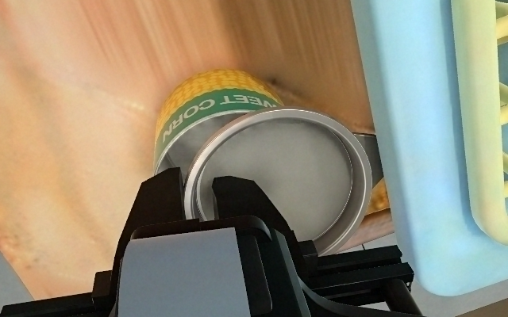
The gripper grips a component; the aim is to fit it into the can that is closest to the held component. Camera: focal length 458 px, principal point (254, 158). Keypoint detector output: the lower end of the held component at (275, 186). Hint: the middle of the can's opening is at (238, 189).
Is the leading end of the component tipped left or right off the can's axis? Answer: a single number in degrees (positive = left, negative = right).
0.0
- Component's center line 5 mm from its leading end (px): (278, 193)
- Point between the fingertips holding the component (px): (198, 199)
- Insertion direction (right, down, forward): [-0.16, -0.43, 0.89]
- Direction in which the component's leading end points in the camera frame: [-0.16, -0.43, 0.89]
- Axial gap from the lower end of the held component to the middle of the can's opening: 7.7 mm
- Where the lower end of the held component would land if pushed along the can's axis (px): (270, 175)
